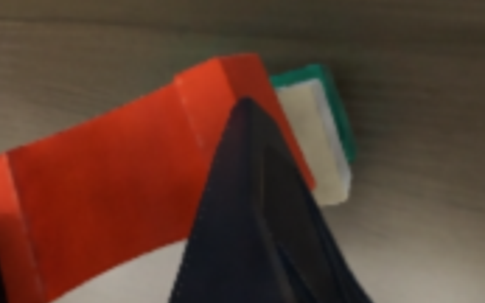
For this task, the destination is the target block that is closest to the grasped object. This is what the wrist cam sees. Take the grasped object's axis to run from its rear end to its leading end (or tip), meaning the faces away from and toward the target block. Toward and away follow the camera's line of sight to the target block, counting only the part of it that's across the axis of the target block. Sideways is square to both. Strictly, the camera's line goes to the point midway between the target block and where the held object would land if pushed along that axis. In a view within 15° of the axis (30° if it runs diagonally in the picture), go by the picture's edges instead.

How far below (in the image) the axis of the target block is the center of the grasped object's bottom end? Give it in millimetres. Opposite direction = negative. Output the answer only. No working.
-5

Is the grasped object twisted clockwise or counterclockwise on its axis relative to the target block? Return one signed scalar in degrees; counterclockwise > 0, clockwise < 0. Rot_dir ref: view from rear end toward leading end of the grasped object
7

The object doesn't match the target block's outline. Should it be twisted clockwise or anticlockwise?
clockwise

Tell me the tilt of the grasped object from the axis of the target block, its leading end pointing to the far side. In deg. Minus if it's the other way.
-4

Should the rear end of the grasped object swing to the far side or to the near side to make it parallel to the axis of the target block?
Near side

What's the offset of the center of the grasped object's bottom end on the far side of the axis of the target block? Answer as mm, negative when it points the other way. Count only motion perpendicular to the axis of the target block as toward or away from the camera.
2
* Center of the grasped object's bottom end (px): [167, 162]
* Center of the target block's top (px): [214, 165]
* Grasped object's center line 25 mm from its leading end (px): [116, 184]
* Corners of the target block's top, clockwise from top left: [100, 133], [310, 79], [350, 202], [123, 245]
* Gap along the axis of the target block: 26 mm
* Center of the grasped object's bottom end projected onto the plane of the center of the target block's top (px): [199, 148]
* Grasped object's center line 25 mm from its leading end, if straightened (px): [124, 180]
